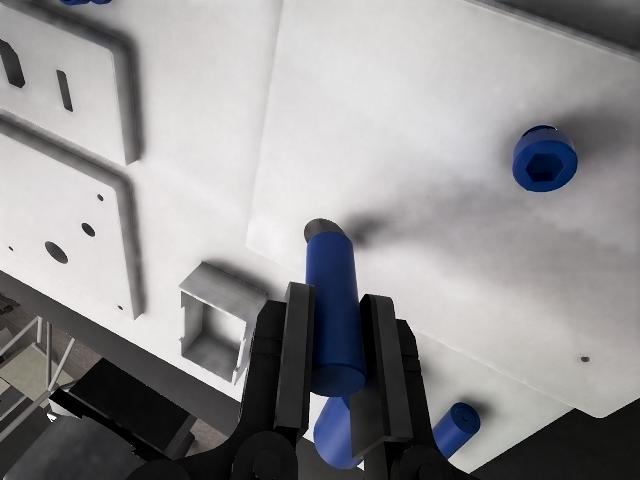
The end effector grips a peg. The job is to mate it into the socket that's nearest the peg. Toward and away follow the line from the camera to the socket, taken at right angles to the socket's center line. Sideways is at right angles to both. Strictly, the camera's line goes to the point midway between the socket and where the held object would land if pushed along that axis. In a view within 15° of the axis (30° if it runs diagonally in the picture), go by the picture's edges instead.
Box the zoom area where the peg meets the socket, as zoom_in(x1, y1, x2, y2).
zoom_in(180, 140, 430, 390)
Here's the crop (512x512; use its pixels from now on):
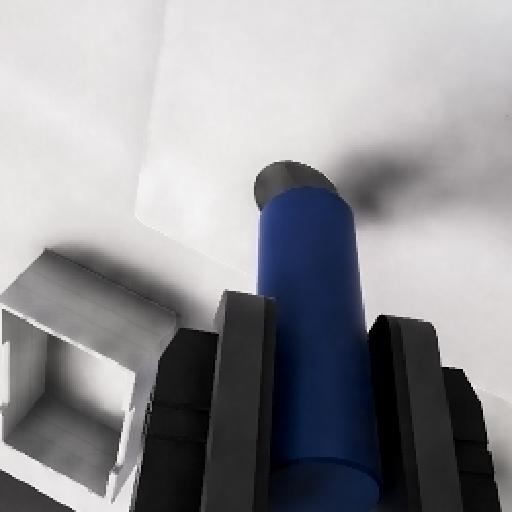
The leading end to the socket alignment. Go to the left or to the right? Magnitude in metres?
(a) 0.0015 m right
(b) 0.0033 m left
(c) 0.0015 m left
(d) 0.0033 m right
b
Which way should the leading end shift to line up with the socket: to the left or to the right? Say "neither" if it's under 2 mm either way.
Left
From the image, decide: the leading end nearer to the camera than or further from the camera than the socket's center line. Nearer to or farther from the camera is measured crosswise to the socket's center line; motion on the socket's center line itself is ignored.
Nearer
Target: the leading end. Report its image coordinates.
(306, 222)
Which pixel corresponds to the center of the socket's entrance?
(297, 201)
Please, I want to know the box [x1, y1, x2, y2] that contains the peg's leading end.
[259, 185, 354, 255]
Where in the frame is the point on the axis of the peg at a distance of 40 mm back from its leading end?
(314, 430)
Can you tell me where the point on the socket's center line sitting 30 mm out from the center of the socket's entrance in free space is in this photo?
(225, 311)
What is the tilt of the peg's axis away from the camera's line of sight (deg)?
42 degrees
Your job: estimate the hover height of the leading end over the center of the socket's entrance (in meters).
0.0080 m
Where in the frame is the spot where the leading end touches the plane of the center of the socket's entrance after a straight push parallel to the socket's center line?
(322, 196)
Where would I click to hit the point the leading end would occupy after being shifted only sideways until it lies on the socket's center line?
(280, 227)
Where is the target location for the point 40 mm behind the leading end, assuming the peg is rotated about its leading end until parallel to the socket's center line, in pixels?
(197, 398)
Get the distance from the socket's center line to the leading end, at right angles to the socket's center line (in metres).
0.0054 m
